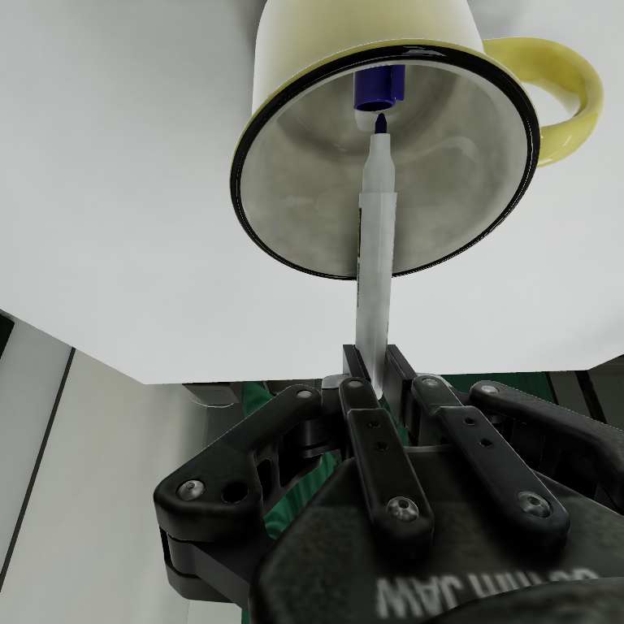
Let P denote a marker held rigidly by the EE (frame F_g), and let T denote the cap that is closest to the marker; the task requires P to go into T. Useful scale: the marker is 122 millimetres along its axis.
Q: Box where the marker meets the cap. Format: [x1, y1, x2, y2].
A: [330, 90, 440, 200]
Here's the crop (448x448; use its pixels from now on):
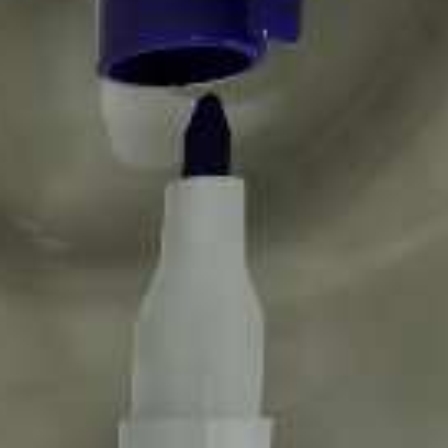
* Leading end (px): (209, 92)
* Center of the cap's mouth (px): (179, 66)
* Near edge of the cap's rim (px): (179, 46)
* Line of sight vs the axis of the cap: 77 degrees
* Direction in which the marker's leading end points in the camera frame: [-0.01, -0.95, -0.32]
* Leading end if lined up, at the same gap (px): (179, 95)
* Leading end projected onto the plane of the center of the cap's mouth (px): (210, 63)
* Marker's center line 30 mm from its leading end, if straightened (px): (198, 435)

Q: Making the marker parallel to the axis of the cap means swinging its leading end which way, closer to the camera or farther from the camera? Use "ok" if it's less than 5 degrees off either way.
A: ok

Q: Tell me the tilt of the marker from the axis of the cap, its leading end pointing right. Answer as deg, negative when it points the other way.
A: 1
